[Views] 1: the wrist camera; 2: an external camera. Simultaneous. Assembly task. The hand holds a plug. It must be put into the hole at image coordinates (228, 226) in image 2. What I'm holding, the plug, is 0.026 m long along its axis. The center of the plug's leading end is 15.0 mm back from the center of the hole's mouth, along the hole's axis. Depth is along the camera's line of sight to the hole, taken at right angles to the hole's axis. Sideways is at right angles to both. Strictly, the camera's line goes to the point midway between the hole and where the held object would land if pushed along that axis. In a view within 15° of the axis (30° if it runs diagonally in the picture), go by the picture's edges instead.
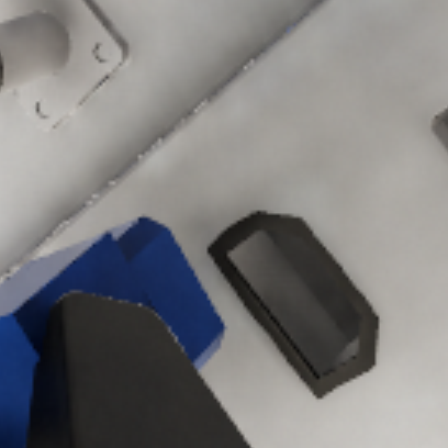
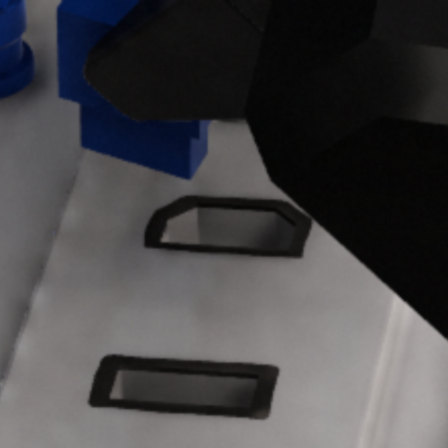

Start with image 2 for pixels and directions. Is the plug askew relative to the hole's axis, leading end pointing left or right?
Left
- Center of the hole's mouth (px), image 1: (298, 298)
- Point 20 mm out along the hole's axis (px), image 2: (221, 107)
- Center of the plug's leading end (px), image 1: (169, 286)
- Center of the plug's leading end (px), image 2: (147, 145)
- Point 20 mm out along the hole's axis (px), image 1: (223, 371)

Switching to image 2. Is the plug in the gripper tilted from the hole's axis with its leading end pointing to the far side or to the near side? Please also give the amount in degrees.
8° to the far side

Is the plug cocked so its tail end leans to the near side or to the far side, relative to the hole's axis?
Near side
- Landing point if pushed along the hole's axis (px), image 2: (153, 233)
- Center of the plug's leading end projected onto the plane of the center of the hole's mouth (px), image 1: (229, 240)
